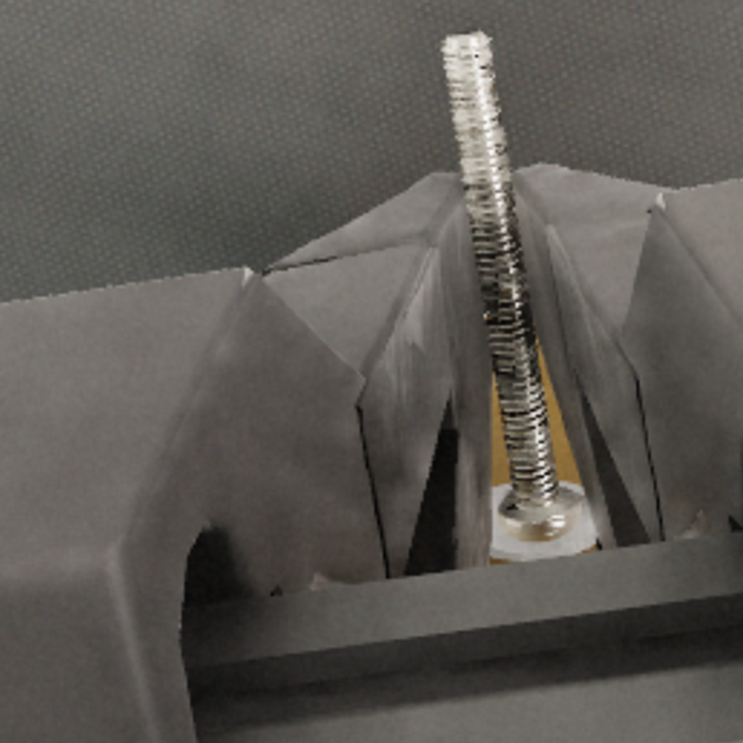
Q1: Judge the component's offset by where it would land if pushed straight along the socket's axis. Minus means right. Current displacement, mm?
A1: -0.6 mm
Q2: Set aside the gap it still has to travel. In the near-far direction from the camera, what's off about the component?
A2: It's too near the camera.
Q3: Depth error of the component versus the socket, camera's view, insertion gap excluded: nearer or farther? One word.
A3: nearer
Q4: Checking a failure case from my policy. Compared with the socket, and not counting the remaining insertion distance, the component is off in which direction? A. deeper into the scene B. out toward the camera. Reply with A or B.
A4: B
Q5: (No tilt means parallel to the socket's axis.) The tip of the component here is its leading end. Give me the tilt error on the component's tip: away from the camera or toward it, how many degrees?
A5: Toward the camera, 5°
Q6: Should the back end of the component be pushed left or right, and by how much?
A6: Right, 4°
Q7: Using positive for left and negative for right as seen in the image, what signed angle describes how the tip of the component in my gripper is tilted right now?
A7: -4°
